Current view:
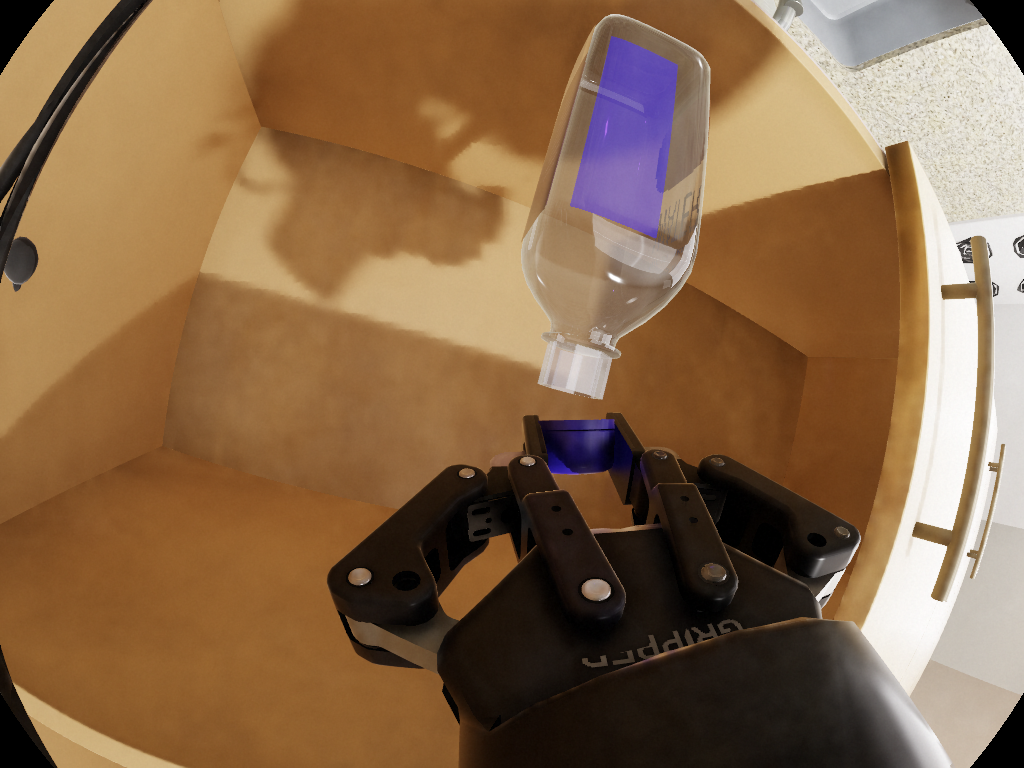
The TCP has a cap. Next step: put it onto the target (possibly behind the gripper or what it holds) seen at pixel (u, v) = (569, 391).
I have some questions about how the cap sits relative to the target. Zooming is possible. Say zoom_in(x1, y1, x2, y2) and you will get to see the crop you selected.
zoom_in(500, 340, 640, 480)
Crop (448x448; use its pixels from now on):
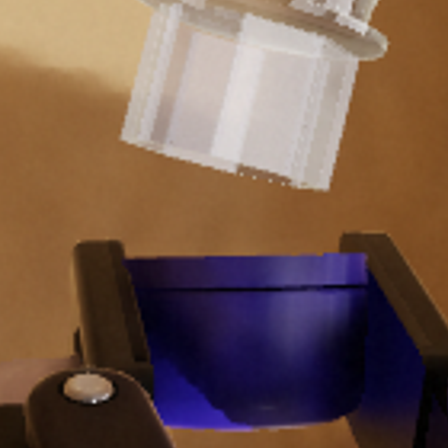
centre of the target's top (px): [222, 164]
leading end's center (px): [241, 256]
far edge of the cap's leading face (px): [240, 256]
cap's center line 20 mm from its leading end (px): [242, 418]
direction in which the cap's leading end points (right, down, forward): [-0.01, -1.00, 0.09]
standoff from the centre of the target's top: 10.1 mm
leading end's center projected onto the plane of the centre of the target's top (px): [261, 177]
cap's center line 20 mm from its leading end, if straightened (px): [200, 412]

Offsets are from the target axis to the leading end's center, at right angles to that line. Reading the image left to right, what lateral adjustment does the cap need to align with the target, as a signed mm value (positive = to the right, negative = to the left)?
-5.0 mm

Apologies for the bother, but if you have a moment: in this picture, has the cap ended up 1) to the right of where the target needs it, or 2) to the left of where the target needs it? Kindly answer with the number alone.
1

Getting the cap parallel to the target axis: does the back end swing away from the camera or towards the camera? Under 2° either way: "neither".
neither

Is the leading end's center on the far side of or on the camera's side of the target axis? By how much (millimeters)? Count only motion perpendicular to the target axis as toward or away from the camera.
Unclear from this view: probably between 4.0 mm to the camera's side and 23.0 mm to the far side. A closer look or another angle would help.
